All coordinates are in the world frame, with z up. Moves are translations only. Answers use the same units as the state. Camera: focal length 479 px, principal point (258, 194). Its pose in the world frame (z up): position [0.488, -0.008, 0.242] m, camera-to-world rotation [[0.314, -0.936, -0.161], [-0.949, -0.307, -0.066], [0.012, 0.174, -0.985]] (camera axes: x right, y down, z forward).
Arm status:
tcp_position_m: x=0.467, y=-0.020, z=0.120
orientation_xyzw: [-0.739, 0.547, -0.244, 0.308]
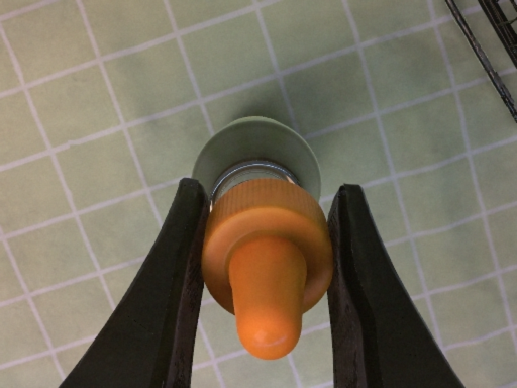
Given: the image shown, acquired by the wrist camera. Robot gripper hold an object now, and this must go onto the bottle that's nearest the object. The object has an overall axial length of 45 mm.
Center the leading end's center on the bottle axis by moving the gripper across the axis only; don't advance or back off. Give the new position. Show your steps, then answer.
Now at x=0.467, y=-0.020, z=0.120
Move by x=-0.001, y=0.002, z=0.000
x: 0.467 - 0.001 = 0.466
y: -0.020 + 0.002 = -0.018
z: 0.120 + 0.000 = 0.120
Final answer: x=0.466, y=-0.018, z=0.120
